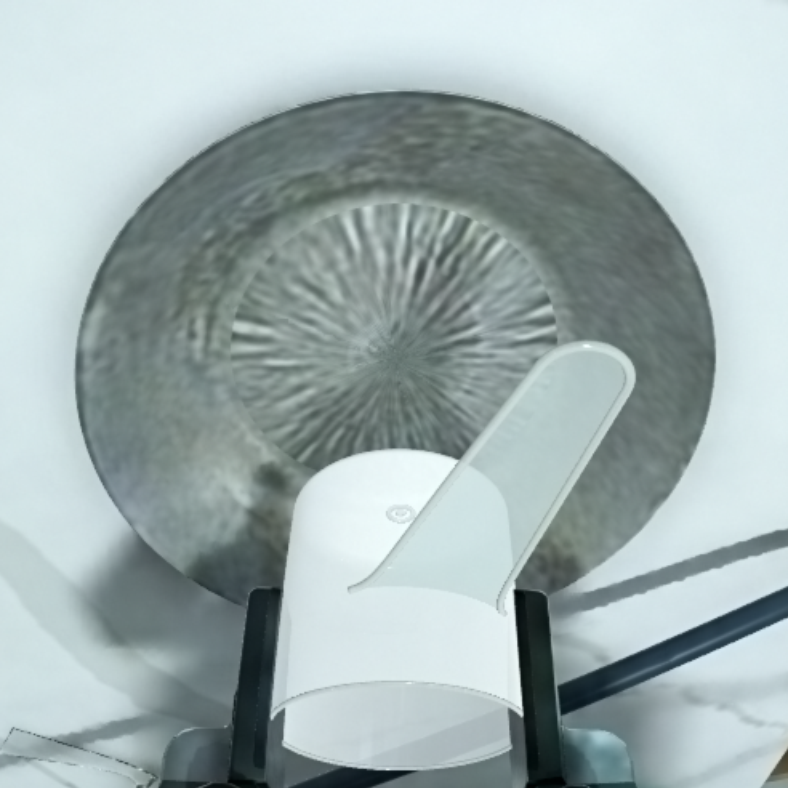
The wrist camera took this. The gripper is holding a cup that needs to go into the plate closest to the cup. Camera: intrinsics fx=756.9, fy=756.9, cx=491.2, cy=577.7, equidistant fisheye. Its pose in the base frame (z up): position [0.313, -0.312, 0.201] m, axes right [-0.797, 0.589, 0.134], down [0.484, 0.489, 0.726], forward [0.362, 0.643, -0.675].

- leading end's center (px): [400, 511]
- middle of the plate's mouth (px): [399, 422]
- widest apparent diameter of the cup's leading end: 207 px
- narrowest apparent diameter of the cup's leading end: 122 px
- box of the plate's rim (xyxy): [80, 97, 710, 629]
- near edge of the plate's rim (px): [383, 96]
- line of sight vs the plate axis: 35°
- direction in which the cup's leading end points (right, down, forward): [-0.05, -0.86, 0.51]
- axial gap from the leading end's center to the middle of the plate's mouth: 6.8 mm
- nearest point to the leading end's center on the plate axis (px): [400, 442]
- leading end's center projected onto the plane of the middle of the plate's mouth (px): [399, 490]

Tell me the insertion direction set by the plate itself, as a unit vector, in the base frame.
[0.00, 0.00, -1.00]

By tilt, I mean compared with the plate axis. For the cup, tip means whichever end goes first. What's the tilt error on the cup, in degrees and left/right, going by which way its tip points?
5° right

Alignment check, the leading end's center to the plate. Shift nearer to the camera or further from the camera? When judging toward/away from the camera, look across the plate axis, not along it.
nearer

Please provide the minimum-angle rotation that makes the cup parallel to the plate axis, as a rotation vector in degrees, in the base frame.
[7, -11, 0]

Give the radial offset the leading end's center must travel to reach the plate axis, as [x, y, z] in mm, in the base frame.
[-11.8, -13.6, 0.0]

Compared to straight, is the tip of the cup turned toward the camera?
Yes
